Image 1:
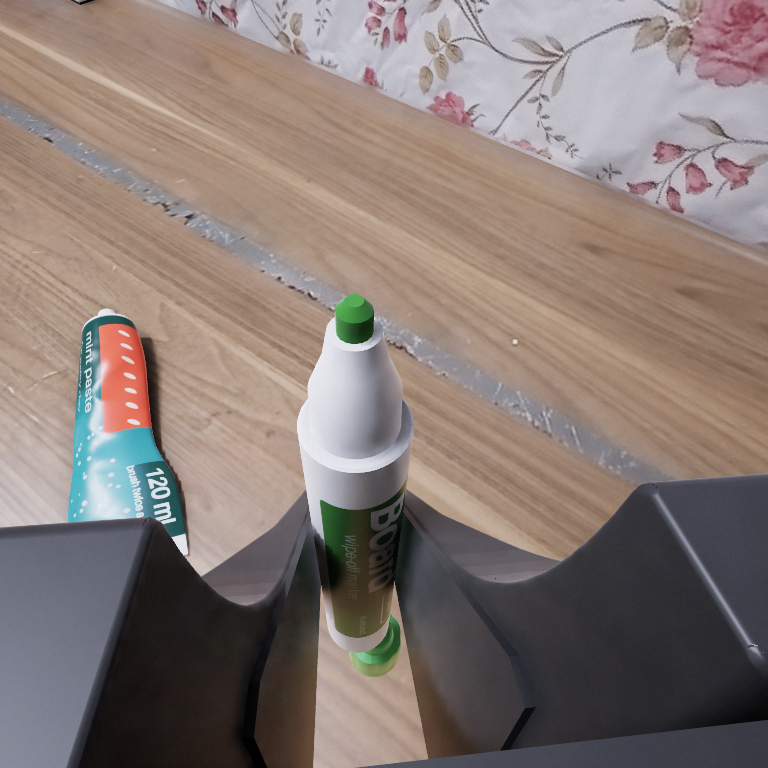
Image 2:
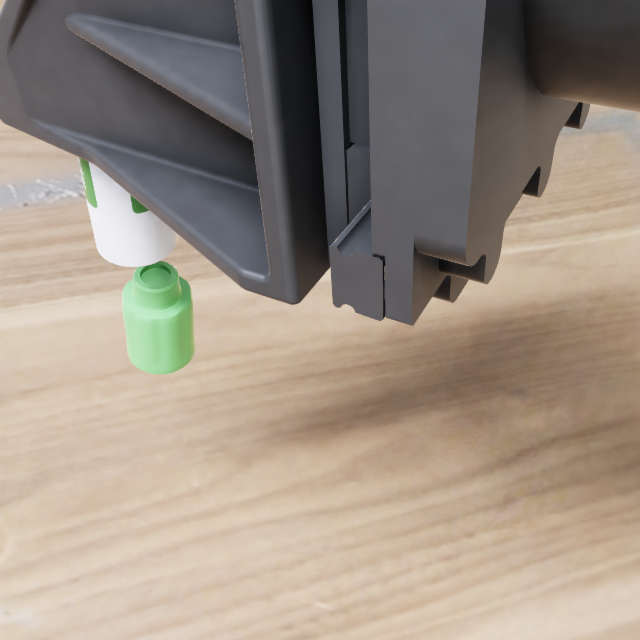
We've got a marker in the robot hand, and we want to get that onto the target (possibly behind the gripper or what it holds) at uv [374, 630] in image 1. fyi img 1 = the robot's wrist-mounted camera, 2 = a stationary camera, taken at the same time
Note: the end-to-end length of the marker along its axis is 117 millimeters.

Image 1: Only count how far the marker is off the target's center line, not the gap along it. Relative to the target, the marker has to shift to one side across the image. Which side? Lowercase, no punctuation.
right

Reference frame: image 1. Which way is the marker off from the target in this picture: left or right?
left

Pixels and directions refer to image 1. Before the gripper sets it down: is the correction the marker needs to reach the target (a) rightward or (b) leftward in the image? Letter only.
a

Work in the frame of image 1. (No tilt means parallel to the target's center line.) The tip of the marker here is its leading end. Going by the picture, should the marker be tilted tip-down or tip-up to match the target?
tip-up

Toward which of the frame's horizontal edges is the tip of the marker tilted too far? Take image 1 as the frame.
Toward the bottom edge

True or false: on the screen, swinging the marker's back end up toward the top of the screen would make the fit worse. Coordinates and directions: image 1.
True
